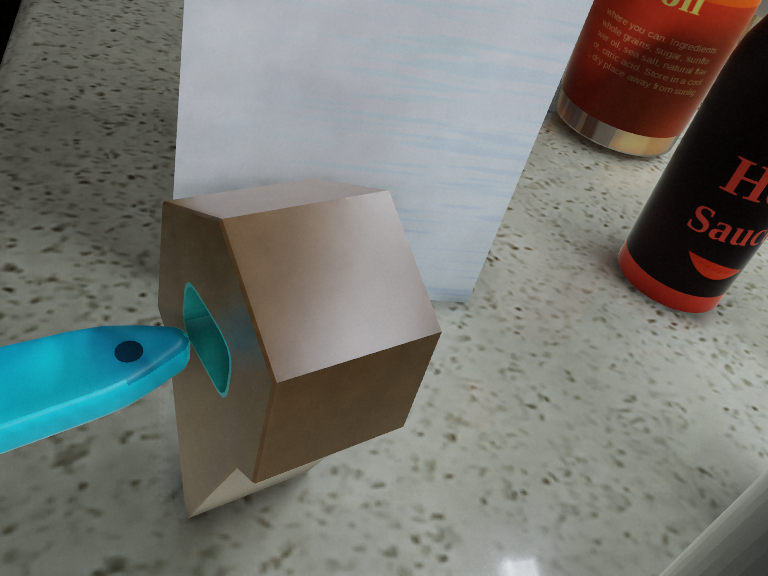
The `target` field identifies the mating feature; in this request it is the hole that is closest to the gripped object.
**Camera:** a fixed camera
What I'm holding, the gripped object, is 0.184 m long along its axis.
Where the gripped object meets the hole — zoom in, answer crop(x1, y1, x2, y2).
crop(10, 130, 360, 480)
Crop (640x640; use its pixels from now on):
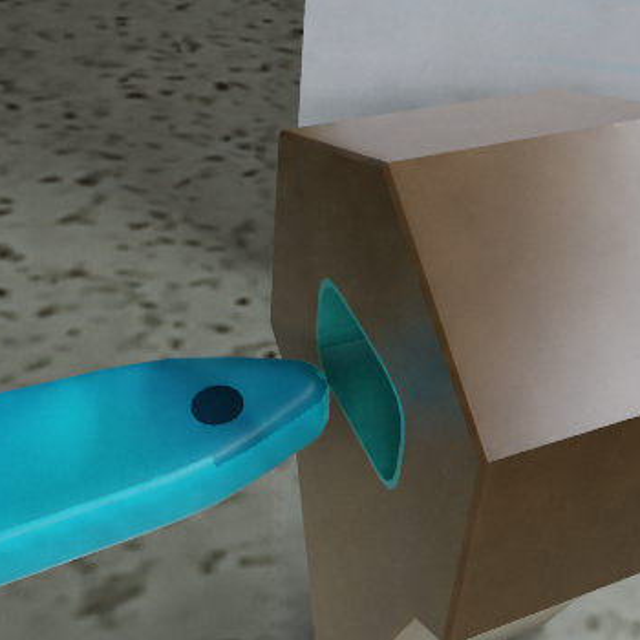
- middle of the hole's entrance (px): (357, 381)
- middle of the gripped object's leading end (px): (327, 392)
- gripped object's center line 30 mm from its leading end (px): (18, 479)
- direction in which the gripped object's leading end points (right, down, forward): [0.83, -0.23, 0.50]
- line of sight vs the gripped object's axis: 75°
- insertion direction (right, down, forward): [0.82, -0.21, 0.53]
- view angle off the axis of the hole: 72°
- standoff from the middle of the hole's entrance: 2.8 mm
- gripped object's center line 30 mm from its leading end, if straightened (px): (17, 473)
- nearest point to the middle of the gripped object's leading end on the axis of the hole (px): (332, 388)
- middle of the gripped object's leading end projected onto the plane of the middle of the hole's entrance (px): (352, 385)

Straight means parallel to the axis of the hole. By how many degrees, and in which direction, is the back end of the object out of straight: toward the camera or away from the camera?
2°, away from the camera

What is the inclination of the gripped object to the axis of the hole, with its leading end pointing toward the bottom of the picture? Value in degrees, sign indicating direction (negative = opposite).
-1

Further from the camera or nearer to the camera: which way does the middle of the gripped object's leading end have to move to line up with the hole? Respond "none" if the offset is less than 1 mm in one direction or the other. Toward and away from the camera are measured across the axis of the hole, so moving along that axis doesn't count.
nearer

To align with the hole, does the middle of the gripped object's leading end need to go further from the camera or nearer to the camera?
nearer
